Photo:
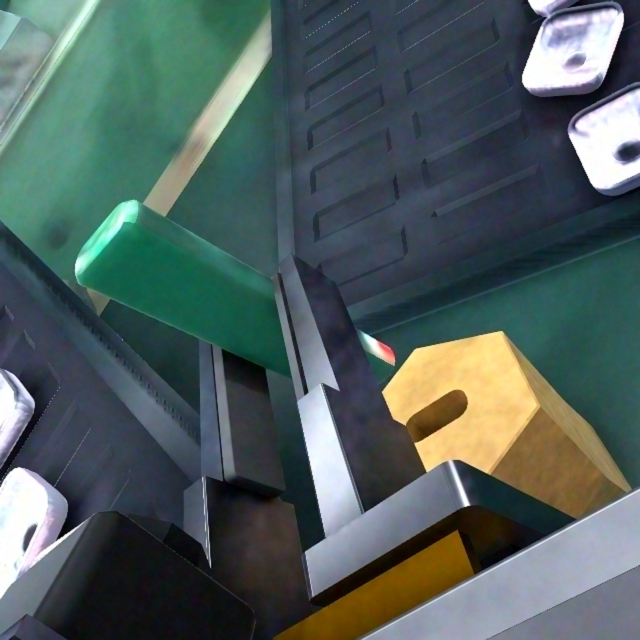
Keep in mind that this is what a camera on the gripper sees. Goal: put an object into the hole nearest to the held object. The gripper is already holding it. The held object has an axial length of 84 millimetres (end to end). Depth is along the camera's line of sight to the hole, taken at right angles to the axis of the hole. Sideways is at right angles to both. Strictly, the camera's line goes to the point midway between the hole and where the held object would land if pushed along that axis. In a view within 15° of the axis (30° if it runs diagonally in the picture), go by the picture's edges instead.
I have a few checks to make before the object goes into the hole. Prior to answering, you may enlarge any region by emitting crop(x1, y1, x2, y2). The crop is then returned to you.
crop(210, 170, 600, 560)
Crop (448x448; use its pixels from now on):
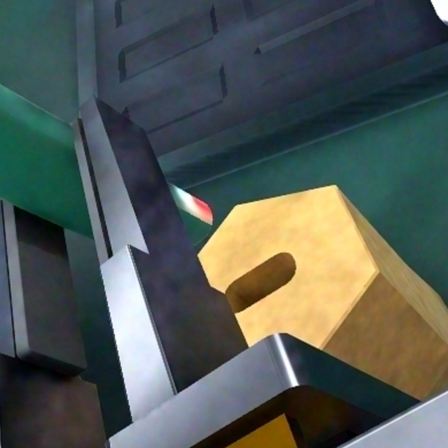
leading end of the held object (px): (182, 237)
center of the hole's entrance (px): (258, 282)
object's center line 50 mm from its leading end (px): (26, 157)
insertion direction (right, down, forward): [0.66, 0.59, 0.47]
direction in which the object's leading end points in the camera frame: [0.67, 0.38, 0.64]
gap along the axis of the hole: 22 mm
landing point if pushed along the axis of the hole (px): (234, 283)
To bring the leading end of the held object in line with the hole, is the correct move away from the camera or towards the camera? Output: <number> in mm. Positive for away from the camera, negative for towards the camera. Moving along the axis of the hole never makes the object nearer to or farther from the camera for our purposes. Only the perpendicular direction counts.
-7
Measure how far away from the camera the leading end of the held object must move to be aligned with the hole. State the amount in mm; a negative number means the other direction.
-7
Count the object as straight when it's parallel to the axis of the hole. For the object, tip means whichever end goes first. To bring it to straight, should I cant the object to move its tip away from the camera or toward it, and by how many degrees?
Tip toward the camera, 12°
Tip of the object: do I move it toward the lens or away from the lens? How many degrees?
Toward the lens, 12°
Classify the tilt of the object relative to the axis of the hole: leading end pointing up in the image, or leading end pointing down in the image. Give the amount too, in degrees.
up, 10°
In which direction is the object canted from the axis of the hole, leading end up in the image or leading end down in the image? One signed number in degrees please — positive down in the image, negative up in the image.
-10
